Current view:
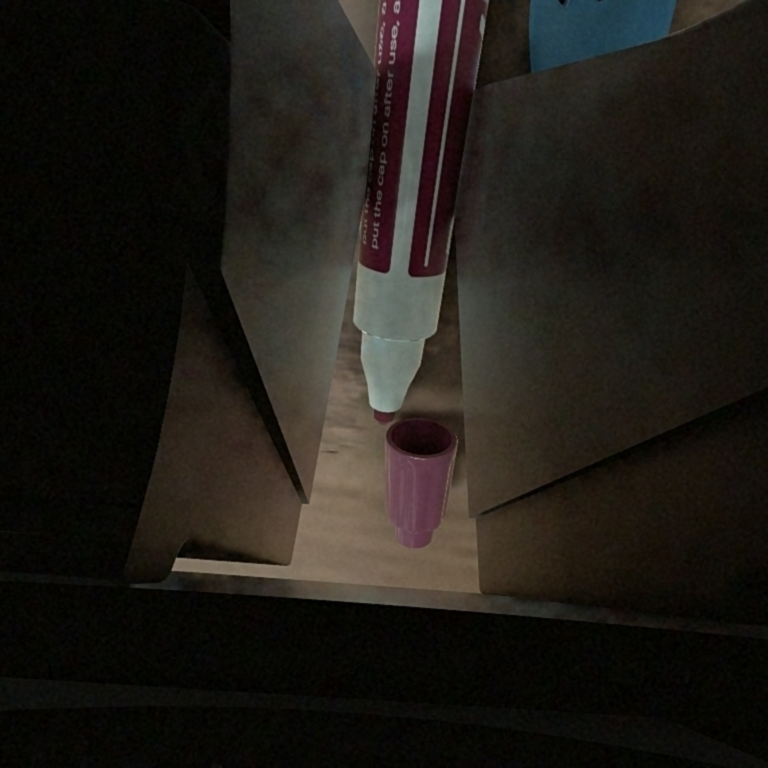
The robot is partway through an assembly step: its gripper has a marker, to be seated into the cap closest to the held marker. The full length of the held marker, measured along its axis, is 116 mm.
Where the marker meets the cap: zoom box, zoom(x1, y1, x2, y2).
zoom(250, 250, 520, 520)
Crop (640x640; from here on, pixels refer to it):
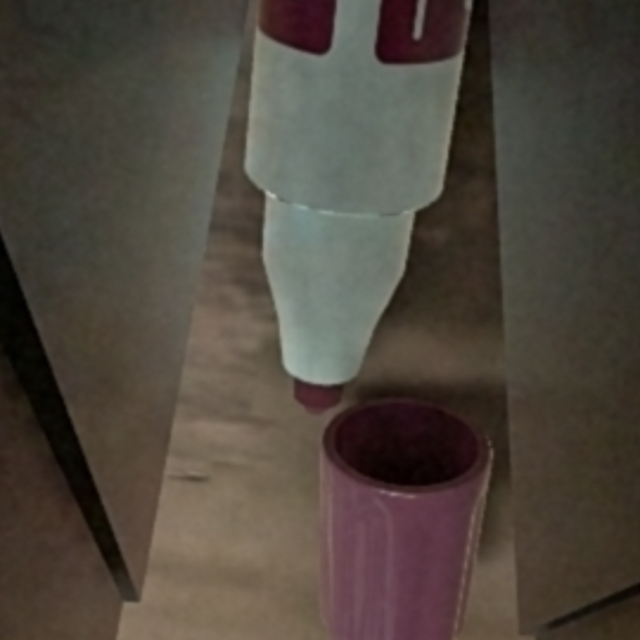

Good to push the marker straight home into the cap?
No. Tilt the marker's back end 4° left, pivoting on its leading end. Shift the marker 9 mm right. Then guide it straight in.

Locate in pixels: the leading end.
(315, 408)

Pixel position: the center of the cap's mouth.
(406, 442)

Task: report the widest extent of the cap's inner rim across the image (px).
146 px

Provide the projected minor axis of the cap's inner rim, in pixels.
82 px

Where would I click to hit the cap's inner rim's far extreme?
(406, 403)

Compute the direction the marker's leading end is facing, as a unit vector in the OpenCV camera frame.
[-0.10, 0.87, 0.48]

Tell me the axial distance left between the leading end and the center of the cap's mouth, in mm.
3 mm

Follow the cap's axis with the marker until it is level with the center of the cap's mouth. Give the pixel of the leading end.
(314, 438)

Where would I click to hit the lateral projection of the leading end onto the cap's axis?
(408, 413)
